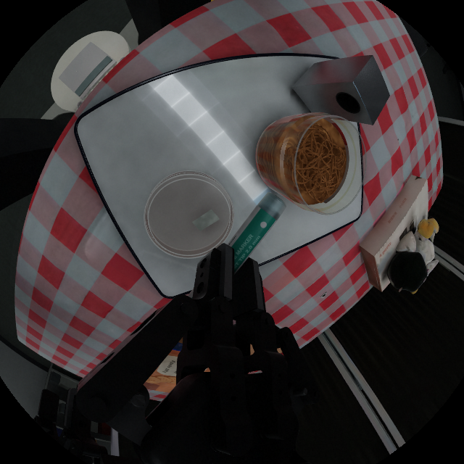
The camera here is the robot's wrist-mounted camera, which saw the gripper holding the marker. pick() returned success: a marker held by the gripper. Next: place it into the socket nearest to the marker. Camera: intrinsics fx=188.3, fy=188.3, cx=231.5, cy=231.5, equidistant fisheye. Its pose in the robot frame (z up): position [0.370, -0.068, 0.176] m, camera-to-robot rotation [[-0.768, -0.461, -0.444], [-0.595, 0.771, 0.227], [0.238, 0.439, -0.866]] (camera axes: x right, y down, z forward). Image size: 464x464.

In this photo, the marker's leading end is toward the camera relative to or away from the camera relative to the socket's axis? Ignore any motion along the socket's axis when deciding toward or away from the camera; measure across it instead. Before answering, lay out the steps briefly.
Leading end at [278, 198], socket at [347, 103]
Gap along the axis ≈ 100.5 mm
Pushed straight in, it lands at [352, 97]
Its miss has a component of 7.2 px toward the camera
Scale that way ≈ 0.74 px/mm
Offset = 7.2 / 0.74 = 9.7 mm
=> toward
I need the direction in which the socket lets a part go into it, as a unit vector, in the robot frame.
[0.00, -1.00, 0.00]
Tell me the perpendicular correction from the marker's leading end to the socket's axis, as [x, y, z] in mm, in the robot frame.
[-4.5, 0.0, -8.6]
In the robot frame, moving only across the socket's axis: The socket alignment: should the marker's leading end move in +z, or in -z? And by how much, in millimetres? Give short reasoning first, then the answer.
Move right ≈ -0.7 mm, along [-0.85, 0.00, 0.53]
Move away from the camera ≈ 9.7 mm, along [-0.53, 0.00, -0.85]
z: -0.7 × 0.53 + 9.7 × -0.85 = -8.6 mm
=> -z, 8.6 mm
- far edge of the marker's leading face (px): [277, 199]
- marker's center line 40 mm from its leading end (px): [240, 247]
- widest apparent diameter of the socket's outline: 25 px
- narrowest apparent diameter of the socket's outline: 14 px
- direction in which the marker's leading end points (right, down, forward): [0.60, -0.79, -0.15]
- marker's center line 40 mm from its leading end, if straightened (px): [240, 246]
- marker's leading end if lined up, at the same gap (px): [276, 198]
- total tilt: 4°
